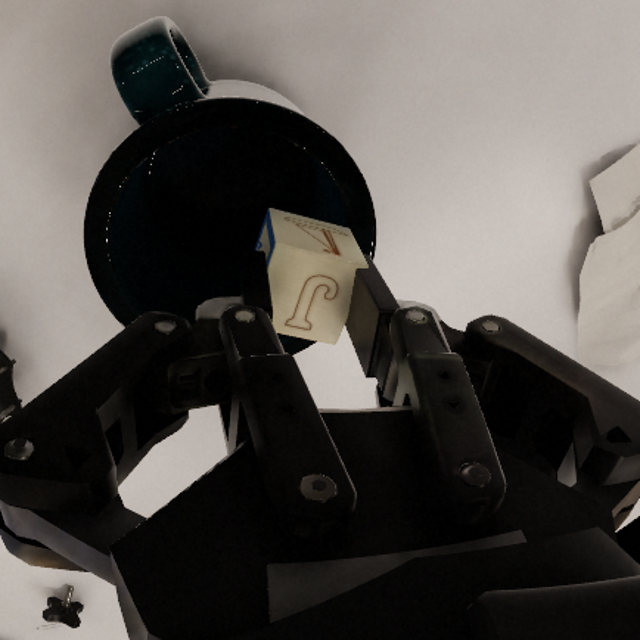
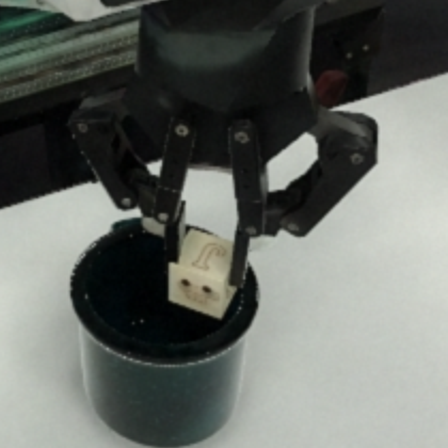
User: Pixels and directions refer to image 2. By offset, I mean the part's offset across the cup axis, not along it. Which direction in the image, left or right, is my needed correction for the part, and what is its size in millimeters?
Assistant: Left, 22.6 mm

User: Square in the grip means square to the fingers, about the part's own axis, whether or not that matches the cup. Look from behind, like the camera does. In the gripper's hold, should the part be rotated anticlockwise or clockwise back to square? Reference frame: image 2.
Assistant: It should be rotated anticlockwise by 12.5 degrees.

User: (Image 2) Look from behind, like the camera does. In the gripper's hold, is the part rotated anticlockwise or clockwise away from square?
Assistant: It's rotated clockwise by 12.5 degrees.

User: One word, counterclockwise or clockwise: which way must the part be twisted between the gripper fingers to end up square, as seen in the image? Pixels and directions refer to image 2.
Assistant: counterclockwise

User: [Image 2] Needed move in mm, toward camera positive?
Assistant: -4.5 mm

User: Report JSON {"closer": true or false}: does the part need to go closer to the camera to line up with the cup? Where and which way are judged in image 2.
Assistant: {"closer": false}
